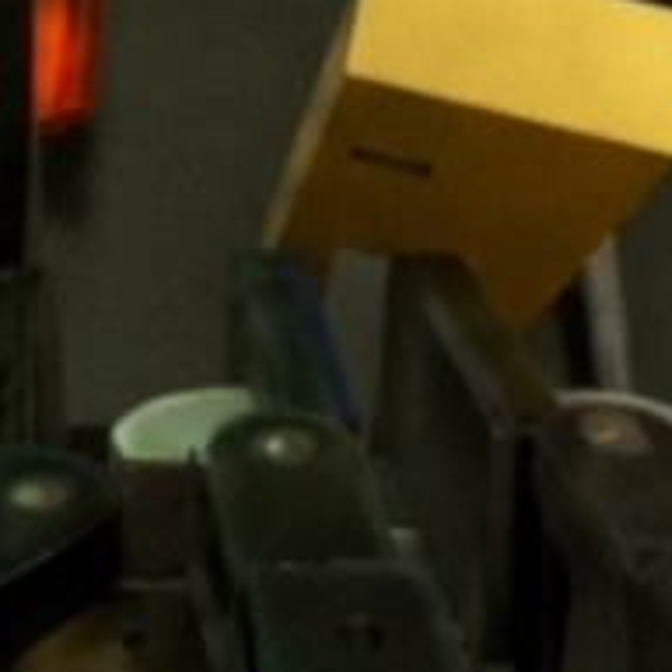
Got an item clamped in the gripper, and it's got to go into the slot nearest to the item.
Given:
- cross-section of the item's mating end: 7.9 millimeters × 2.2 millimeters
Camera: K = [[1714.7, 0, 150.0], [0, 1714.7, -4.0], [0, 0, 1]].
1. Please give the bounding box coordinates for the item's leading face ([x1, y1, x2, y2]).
[330, 244, 409, 262]
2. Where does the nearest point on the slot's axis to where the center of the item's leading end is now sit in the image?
(367, 290)
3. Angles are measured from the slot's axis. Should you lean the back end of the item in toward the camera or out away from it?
toward
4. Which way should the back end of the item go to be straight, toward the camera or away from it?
Toward the camera, by 16°.
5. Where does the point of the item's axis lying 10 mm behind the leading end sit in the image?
(350, 349)
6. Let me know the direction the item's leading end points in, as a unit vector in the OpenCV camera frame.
[0.22, -0.95, 0.21]
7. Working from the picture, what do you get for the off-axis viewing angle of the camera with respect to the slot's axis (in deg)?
65 degrees
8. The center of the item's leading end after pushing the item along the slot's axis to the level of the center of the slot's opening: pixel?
(394, 120)
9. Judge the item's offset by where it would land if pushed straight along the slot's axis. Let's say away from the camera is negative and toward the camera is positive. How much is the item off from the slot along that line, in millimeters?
+10.5 mm
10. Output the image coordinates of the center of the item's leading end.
(369, 253)
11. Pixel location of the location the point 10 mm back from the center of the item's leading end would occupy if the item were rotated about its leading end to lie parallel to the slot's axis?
(352, 345)
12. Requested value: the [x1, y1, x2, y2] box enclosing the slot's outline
[348, 147, 433, 176]
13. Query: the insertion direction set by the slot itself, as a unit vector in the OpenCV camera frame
[0.23, -0.85, 0.48]
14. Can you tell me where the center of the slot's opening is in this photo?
(390, 162)
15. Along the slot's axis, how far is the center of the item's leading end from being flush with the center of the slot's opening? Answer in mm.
15.6 mm
